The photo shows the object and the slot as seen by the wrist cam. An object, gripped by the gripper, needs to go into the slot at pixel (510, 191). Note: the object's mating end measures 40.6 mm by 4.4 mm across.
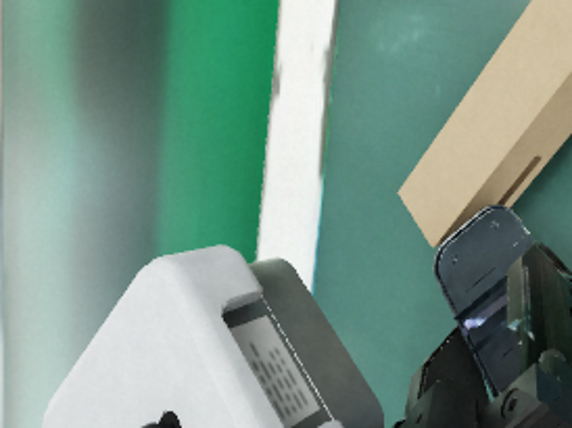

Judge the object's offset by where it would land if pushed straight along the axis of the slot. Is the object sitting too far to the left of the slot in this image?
Yes
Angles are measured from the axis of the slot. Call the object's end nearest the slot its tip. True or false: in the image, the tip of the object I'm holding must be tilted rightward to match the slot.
False
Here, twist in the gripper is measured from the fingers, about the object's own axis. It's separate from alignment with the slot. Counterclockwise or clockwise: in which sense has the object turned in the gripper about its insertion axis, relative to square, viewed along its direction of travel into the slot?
Clockwise
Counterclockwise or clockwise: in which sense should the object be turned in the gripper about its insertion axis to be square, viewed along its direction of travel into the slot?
Counterclockwise
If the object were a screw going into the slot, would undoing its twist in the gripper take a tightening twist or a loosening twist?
It would take a loosening twist of 15 degrees.
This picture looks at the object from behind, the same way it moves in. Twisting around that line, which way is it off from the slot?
Clockwise.
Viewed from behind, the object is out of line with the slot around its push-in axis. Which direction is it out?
Clockwise
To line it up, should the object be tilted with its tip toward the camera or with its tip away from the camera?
Tilt it 10° with its tip toward the camera.
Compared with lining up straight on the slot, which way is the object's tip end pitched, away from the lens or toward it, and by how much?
Away from the lens, 10°
